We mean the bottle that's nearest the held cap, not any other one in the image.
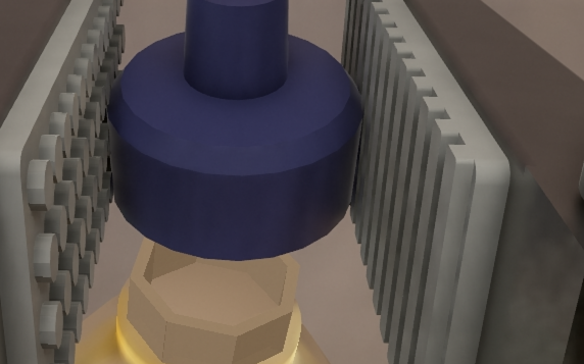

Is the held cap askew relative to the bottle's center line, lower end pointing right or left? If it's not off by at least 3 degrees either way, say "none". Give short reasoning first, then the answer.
Lower end at (232, 181)
20 mm back along its center line: (237, 3)
If it were straight, that would be at (260, 7)
The difference has a component of 22.8 px left
At about 11.11 px/mm, that's 22.8 / 11.11 = 2.1 mm
Its tail end leans asin(2.1 / 20) = 6° that way, so its lower end points right
Final answer: right

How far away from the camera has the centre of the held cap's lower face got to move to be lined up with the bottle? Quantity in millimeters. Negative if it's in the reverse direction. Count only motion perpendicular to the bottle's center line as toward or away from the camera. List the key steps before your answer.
Lower end at (232, 181), bottle at (217, 271)
Gap along the axis ≈ 13.3 mm
Pushed straight on, it lands at (217, 271)
Its miss has a component of 0.7 px closer to the camera
Scale that way ≈ 6.06 px/mm
Offset = 0.7 / 6.06 = 0.1 mm
Final answer: +0.1

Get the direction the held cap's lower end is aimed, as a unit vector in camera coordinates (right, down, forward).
[0.00, 0.75, 0.66]
